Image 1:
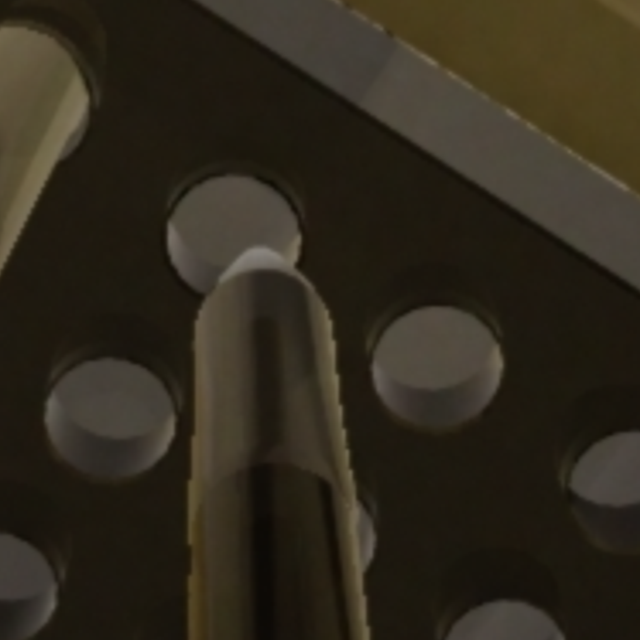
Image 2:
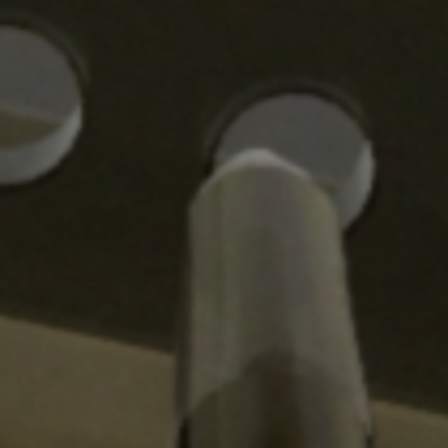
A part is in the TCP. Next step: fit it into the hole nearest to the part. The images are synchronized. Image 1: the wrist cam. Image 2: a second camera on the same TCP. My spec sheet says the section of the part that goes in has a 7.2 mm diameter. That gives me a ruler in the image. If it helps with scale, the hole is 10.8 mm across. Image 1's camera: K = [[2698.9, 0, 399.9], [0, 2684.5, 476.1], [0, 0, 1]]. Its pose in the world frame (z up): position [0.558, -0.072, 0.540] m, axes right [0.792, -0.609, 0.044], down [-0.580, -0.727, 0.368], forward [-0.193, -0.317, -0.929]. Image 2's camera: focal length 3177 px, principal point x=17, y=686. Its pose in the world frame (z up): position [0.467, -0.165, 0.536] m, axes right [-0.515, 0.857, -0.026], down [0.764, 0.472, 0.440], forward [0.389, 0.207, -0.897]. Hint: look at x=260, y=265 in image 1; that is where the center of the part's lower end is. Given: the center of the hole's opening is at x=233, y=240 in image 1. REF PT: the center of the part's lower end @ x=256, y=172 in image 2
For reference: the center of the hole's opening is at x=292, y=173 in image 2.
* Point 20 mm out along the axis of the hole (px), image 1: x=230, y=315
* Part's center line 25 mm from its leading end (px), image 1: x=265, y=372
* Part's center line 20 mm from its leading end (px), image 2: x=261, y=262
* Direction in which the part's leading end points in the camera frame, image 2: [0.05, -0.43, 0.90]
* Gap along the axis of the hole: 2 mm
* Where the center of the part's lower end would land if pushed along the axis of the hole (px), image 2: x=255, y=163
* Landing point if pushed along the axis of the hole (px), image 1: x=260, y=258

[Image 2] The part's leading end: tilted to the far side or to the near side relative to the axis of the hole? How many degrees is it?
1° to the far side

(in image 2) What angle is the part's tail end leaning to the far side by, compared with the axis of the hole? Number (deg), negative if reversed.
-1

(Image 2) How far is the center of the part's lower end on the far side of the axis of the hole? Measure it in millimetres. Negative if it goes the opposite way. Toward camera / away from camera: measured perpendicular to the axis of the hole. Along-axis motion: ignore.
-1

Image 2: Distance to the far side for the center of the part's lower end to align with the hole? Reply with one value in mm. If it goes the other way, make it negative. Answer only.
1

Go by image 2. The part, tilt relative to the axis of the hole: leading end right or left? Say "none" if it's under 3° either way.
none

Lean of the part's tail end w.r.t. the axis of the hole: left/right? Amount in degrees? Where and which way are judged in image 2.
1° left

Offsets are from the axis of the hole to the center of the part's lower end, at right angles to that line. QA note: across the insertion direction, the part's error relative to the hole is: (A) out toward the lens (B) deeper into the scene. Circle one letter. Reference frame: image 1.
B

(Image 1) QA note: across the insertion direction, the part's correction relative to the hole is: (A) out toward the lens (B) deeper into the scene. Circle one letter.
A

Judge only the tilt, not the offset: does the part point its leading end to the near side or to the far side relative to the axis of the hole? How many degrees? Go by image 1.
1° to the near side
